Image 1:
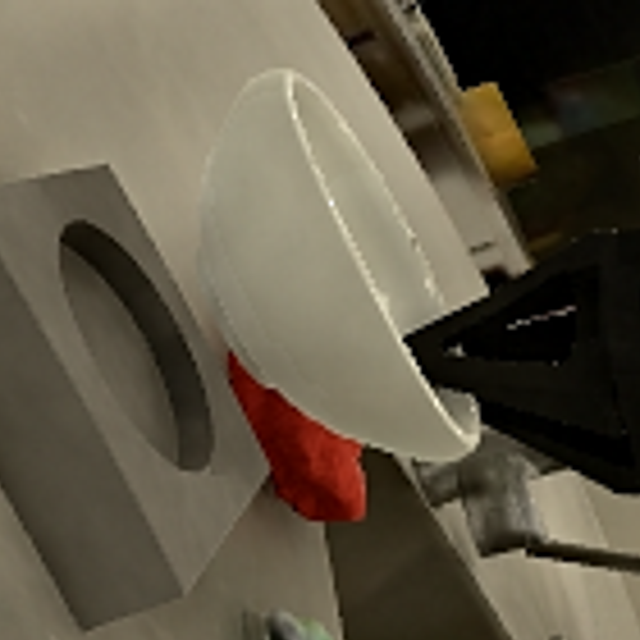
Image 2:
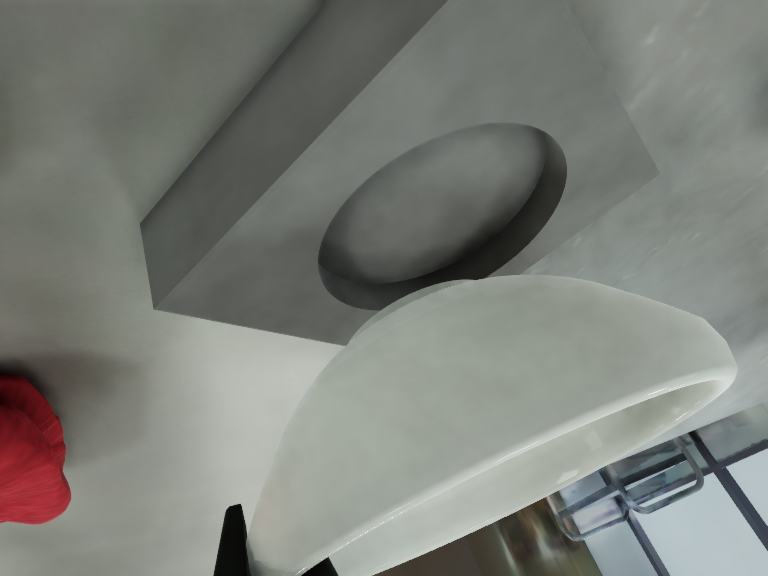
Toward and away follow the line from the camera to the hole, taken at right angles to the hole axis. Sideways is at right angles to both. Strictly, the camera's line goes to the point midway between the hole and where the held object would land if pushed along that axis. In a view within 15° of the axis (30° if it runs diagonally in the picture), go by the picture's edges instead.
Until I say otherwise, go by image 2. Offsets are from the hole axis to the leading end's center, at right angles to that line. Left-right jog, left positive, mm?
-20.1 mm
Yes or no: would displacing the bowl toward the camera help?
Yes
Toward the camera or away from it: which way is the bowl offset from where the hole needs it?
Away
